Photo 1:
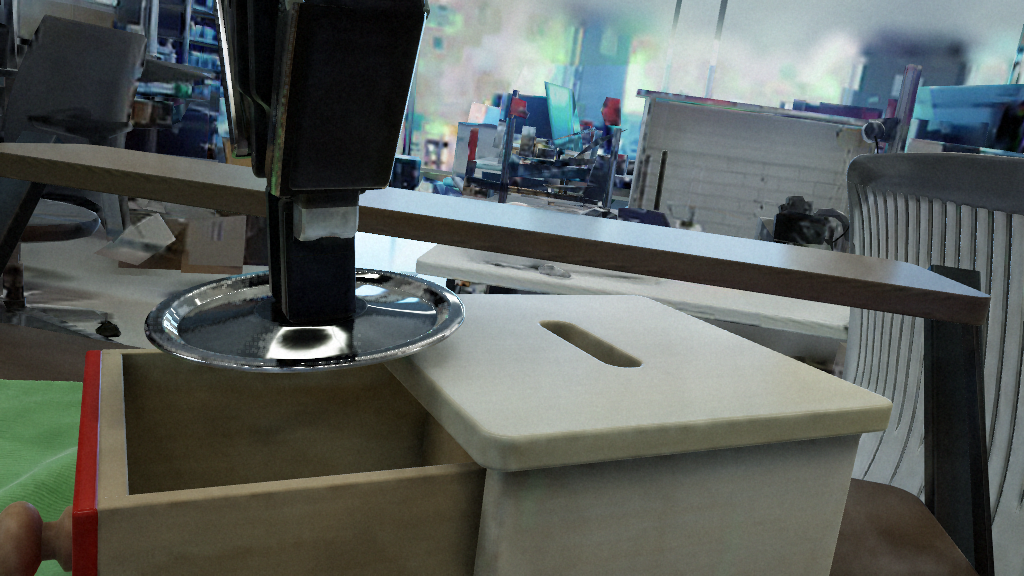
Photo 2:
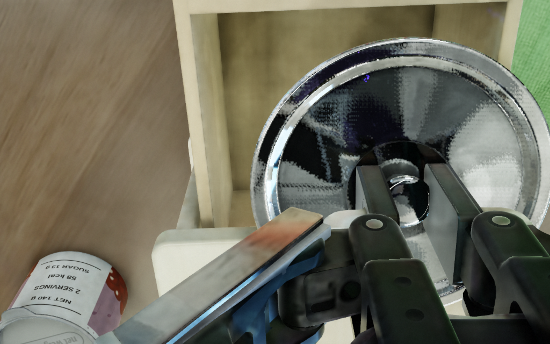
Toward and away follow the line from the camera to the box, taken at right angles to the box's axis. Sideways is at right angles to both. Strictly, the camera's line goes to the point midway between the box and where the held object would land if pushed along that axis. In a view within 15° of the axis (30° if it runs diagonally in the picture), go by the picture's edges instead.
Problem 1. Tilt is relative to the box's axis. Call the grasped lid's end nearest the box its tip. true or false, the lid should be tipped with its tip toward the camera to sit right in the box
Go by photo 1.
true
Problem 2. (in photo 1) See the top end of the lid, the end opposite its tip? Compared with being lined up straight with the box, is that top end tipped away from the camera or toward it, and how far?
Toward the camera, 4 degrees.
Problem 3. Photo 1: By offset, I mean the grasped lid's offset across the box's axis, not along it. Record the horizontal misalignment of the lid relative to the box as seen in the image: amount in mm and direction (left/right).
6 mm left
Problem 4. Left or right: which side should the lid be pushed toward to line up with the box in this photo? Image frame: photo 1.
right
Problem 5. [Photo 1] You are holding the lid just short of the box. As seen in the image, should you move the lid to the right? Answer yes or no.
Yes
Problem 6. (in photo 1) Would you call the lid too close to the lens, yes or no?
No
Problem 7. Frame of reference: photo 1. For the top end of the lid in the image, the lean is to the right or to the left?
left
